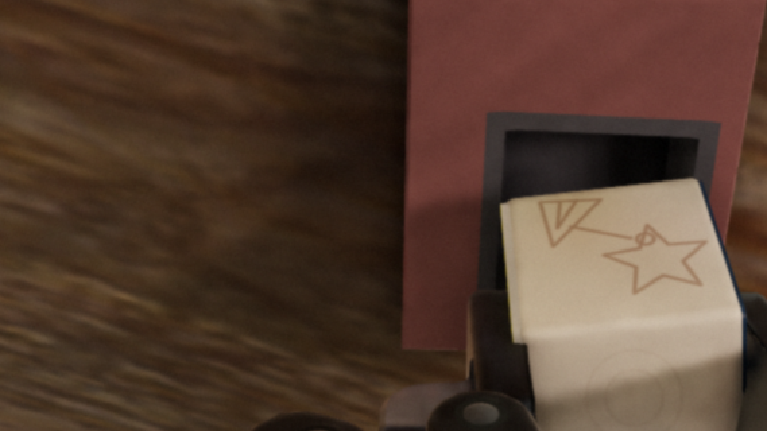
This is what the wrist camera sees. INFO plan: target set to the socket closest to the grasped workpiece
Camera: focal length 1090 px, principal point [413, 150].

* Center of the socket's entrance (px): [593, 216]
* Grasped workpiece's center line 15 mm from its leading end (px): [619, 323]
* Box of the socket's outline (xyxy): [494, 130, 700, 297]
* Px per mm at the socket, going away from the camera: 5.1
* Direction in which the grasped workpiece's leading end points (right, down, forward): [0.01, -0.61, 0.79]
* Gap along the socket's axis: 9.9 mm
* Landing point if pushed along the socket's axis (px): [597, 224]
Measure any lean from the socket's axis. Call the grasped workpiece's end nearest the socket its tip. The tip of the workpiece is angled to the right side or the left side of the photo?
It is angled to the right side.
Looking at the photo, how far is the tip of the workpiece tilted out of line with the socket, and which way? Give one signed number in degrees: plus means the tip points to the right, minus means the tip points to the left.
4°
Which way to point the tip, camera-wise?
Away from the camera.
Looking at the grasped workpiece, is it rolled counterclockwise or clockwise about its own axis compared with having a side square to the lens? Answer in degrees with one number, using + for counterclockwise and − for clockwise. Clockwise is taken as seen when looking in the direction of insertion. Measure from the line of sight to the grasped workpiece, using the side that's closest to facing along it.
-3
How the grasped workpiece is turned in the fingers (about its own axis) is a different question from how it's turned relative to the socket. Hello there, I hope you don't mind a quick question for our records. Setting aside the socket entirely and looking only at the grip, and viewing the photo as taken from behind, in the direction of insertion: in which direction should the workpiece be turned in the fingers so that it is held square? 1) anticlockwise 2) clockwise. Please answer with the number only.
2
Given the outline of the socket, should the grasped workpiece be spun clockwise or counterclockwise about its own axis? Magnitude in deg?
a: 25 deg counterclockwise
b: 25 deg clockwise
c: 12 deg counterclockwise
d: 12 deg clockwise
d
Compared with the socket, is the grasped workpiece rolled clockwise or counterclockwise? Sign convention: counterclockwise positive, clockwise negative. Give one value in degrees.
12
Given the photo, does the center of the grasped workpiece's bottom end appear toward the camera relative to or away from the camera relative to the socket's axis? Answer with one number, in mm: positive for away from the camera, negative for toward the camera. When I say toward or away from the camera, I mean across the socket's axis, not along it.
1.7
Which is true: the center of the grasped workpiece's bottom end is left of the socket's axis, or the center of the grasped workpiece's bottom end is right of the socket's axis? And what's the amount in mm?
Right, 0.2 mm
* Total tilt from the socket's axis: 11 deg
